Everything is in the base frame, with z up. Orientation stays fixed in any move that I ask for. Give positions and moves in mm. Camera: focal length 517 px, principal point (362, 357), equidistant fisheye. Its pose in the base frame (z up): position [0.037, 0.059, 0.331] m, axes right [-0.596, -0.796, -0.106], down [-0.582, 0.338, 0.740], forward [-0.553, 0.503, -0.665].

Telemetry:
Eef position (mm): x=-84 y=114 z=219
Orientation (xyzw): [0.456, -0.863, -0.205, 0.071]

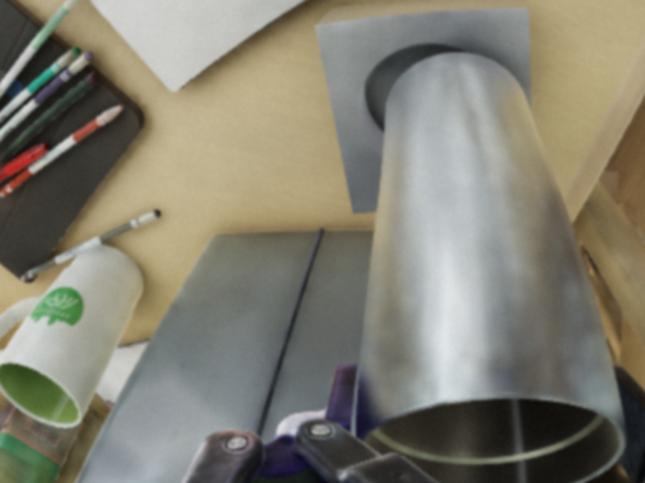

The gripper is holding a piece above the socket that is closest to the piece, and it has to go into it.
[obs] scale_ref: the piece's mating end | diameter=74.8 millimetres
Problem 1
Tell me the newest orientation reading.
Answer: [0.456, -0.863, -0.205, 0.071]
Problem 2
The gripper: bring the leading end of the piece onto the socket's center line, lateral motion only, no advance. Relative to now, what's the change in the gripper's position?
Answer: x=5 y=12 z=0
